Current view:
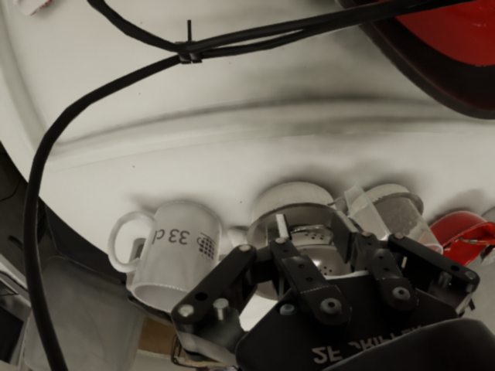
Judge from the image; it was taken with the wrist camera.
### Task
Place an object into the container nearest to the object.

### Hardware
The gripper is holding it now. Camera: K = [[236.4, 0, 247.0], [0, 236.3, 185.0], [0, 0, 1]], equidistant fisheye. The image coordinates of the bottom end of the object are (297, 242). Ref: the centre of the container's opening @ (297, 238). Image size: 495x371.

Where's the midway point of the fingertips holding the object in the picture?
(307, 225)
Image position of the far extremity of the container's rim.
(300, 260)
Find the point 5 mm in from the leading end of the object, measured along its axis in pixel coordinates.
(297, 246)
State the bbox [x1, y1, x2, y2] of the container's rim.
[251, 207, 341, 261]
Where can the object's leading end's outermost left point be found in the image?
(268, 247)
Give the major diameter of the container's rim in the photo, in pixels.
91
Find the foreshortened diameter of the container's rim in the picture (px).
53
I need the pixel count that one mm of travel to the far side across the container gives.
0.6
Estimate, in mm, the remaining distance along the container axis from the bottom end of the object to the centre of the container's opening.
5.6 mm
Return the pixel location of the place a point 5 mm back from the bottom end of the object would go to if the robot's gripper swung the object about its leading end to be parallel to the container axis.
(297, 247)
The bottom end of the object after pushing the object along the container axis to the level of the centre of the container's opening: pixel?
(296, 238)
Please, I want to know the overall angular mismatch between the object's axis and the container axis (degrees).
3
